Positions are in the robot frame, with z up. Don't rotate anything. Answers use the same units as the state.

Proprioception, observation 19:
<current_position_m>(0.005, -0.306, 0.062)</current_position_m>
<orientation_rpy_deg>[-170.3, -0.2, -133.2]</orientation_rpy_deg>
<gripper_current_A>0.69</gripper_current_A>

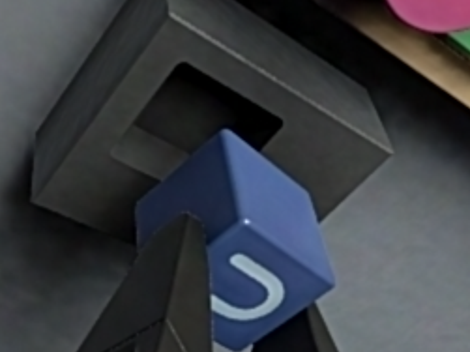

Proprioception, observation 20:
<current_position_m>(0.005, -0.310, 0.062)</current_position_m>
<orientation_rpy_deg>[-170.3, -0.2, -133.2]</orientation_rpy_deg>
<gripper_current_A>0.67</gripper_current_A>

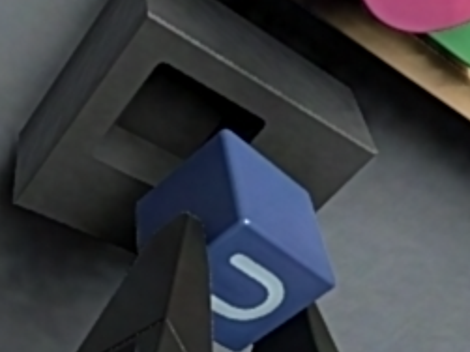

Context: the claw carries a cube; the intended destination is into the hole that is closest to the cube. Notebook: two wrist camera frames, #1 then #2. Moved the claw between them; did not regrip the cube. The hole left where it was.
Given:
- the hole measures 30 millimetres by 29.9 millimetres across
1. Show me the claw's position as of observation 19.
(0.005, -0.306, 0.062)
